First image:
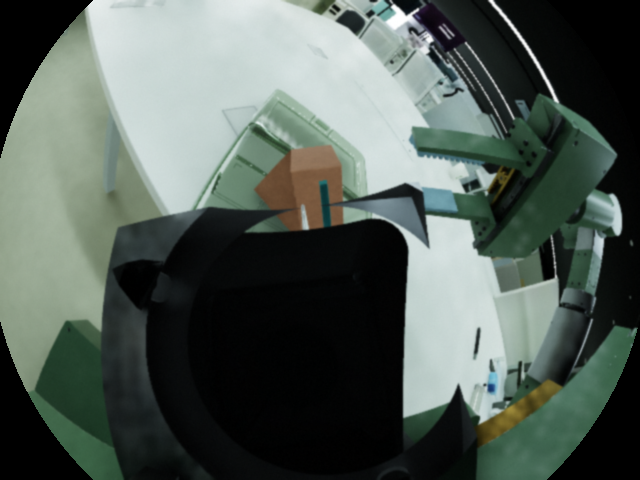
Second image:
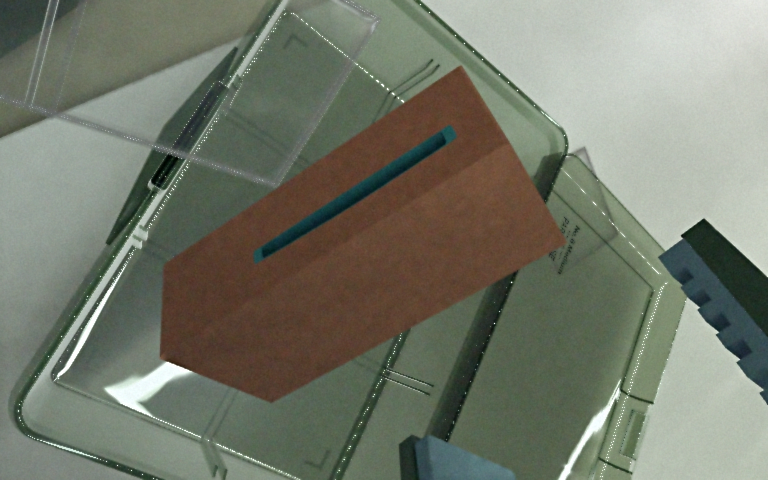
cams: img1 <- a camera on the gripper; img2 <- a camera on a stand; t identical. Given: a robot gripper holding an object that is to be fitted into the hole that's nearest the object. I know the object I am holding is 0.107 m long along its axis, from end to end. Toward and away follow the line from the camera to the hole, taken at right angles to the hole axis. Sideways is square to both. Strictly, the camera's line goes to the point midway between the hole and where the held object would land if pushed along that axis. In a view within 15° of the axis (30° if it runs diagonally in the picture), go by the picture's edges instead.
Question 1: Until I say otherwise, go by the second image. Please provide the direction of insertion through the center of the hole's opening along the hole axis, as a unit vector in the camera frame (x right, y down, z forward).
[0.51, 0.47, 0.72]
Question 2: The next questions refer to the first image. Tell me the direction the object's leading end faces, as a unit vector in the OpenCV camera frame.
[-0.13, -0.90, 0.41]
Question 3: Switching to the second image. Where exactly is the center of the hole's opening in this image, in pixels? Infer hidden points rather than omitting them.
[348, 199]
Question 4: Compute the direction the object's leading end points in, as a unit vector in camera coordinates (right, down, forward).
[0.81, 0.22, 0.55]
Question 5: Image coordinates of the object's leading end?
[324, 111]
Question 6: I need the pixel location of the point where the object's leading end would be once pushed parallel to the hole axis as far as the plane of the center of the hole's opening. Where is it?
[357, 148]
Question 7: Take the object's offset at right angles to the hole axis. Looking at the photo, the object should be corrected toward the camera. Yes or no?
Yes
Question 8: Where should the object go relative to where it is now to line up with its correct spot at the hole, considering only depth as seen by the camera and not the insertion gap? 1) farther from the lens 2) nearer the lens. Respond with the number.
2
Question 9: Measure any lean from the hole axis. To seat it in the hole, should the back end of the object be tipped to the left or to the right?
right
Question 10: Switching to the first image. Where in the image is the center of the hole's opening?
[326, 218]
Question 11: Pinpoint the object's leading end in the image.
[306, 226]
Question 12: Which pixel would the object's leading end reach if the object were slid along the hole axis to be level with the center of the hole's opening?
[305, 213]
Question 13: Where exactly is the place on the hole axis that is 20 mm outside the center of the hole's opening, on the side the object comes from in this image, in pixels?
[330, 236]
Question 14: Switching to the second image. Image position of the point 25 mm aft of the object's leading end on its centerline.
[220, 69]
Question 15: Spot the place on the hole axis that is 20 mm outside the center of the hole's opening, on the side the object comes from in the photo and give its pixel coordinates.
[295, 149]
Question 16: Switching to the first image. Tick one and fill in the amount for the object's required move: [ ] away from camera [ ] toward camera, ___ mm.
Away from camera, 6.8 mm
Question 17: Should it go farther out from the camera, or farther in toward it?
Farther out from the camera, 6.8 mm.
